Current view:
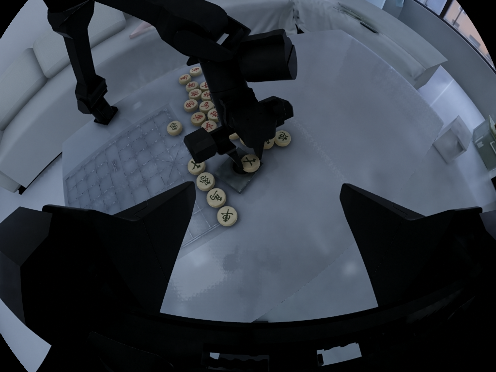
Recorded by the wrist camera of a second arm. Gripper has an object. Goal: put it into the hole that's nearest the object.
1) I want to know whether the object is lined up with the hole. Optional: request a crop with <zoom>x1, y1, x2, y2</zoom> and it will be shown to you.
<zoom>190, 110, 290, 210</zoom>
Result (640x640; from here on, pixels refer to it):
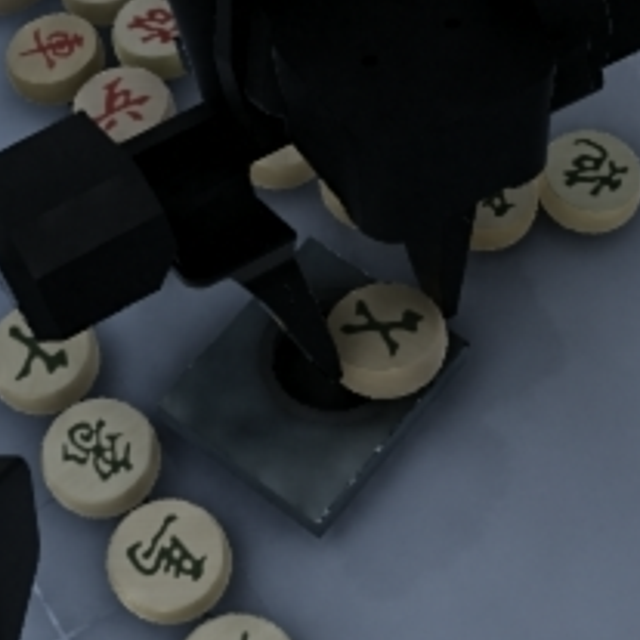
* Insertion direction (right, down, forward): [0.00, 0.35, 0.94]
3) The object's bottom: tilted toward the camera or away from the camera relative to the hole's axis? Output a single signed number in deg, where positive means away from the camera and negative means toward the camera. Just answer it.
-12
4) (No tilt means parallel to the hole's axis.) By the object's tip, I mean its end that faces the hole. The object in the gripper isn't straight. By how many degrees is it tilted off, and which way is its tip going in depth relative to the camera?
12°, tip toward the camera
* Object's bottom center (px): (387, 353)
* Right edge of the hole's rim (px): (397, 352)
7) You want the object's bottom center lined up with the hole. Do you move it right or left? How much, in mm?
16 mm left
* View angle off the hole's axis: 26 deg
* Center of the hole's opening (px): (334, 353)
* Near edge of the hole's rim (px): (334, 411)
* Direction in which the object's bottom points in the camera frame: [0.11, 0.53, 0.84]
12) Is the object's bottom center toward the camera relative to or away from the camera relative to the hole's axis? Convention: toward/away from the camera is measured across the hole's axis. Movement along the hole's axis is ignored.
Toward
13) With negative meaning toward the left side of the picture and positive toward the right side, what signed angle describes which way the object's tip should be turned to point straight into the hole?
-6°
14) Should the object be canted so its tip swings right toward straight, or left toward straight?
Left
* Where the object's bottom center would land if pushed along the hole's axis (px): (387, 359)
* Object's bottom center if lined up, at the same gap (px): (333, 347)
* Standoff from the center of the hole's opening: 5 mm
